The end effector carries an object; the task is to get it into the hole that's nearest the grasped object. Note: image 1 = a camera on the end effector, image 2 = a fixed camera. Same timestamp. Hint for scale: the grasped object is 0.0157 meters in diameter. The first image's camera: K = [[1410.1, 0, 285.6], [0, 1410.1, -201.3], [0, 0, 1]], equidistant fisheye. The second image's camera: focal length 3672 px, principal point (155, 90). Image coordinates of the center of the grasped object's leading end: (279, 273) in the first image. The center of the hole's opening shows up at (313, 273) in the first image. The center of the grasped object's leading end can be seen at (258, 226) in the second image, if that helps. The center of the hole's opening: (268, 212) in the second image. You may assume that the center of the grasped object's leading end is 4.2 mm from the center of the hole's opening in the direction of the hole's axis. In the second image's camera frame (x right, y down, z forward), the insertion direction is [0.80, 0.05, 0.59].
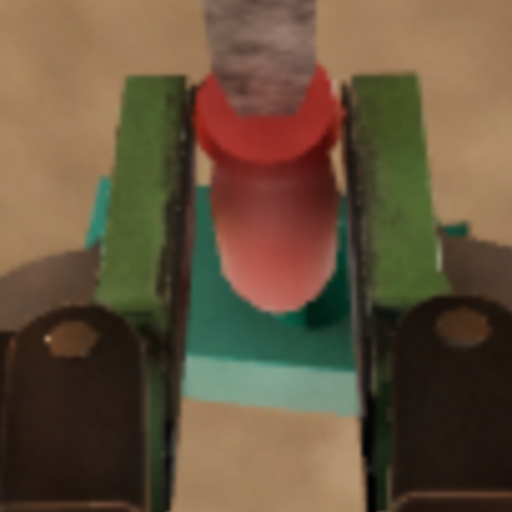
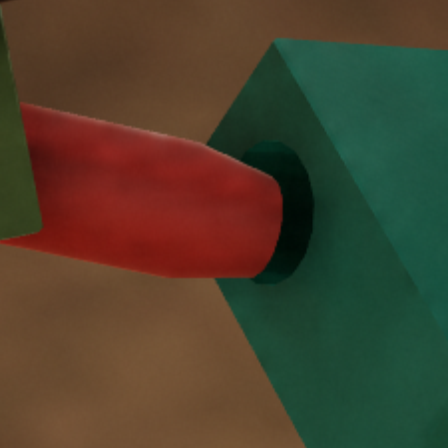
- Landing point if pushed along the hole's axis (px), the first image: (288, 281)
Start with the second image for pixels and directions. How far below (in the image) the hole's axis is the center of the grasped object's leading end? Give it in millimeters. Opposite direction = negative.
1.6
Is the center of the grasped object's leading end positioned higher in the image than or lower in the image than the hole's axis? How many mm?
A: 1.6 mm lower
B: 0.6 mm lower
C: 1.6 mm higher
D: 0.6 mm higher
A
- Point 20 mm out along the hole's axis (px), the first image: (273, 232)
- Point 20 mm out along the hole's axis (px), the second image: (130, 207)
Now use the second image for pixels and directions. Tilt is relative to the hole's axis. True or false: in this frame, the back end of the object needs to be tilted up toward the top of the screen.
False
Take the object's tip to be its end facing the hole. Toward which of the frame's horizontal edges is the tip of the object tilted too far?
Toward the bottom edge
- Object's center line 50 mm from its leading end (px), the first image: (269, 144)
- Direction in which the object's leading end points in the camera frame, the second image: [0.89, 0.20, 0.40]
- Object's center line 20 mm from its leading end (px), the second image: (101, 193)
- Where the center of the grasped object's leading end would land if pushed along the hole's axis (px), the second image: (287, 227)
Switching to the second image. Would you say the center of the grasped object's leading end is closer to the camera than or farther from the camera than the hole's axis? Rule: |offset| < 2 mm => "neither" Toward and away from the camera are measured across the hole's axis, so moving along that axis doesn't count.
Closer
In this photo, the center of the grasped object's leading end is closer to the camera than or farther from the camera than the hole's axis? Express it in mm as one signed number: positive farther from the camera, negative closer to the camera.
-3.6
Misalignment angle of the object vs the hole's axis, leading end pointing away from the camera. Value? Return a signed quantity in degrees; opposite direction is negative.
-12
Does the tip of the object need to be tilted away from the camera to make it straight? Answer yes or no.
yes
